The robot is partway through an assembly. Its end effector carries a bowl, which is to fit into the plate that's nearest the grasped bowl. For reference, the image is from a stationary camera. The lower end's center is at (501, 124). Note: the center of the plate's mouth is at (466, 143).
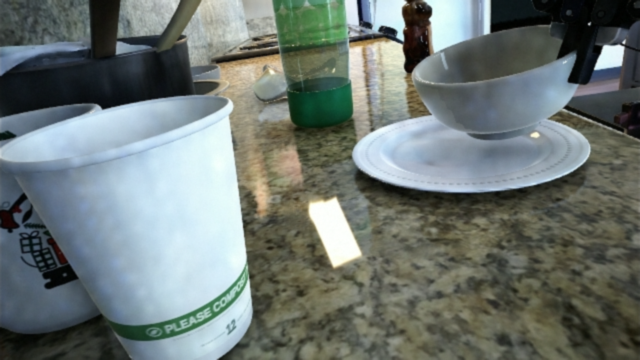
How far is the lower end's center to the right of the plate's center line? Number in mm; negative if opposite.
28.5

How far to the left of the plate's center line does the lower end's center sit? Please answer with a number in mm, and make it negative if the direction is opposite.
-28.5

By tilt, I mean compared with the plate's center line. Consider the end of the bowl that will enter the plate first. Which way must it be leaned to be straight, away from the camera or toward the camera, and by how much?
Toward the camera, 7°

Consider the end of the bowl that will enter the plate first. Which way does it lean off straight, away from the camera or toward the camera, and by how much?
Away from the camera, 7°

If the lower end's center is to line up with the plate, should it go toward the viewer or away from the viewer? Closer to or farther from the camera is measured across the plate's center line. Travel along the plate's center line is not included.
Toward

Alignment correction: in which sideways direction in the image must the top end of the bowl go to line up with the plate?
Right

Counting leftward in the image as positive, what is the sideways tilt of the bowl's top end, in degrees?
7°

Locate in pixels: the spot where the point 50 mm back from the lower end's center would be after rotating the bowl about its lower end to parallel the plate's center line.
(503, 65)

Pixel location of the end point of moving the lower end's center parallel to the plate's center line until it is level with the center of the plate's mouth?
(501, 136)
